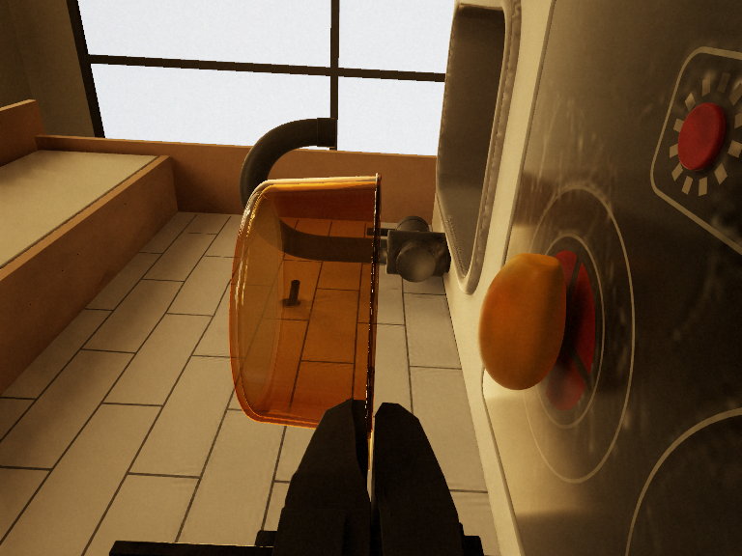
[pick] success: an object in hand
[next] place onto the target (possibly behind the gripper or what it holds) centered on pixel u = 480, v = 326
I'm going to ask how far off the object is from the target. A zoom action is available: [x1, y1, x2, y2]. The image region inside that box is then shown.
[110, 106, 560, 556]
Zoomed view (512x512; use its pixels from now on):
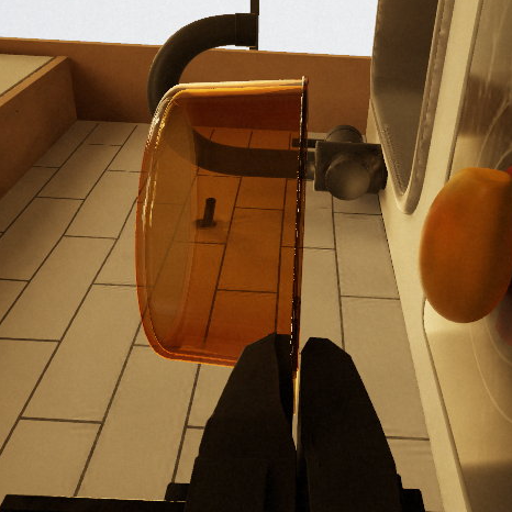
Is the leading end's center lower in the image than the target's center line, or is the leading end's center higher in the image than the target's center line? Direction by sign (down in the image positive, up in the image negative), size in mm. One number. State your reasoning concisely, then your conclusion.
Leading end at (301, 225), target at (421, 251)
Gap along the axis ≈ 33.7 mm
Pushed straight on, it lands at (417, 231)
Its miss has a component of 19.4 px up in the image
Scale that way ≈ 3.52 px/mm
Offset = 19.4 / 3.52 = 5.5 mm
So: -5.5
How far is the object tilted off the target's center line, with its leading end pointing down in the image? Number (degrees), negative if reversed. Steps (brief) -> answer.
Leading end at (301, 225)
30 mm back along its center line: (198, 220)
If it were straight, that would be at (198, 220)
The difference has a component of 0.9 px down in the image
At about 3.46 px/mm, that's 0.9 / 3.46 = 0.3 mm
Its tail end leans asin(0.3 / 30) = 1° that way, so its leading end points up in the image
So: -1
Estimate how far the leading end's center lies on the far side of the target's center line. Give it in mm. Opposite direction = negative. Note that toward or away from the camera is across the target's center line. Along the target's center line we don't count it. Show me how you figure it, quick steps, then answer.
Leading end at (301, 225), target at (421, 251)
Gap along the axis ≈ 33.7 mm
Pushed straight on, it lands at (417, 231)
Its miss has a component of 3.8 px away from the camera
Scale that way ≈ 0.76 px/mm
Offset = 3.8 / 0.76 = 5.0 mm
So: 5.0
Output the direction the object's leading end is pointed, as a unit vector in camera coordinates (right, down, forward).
[1.00, 0.04, 0.00]
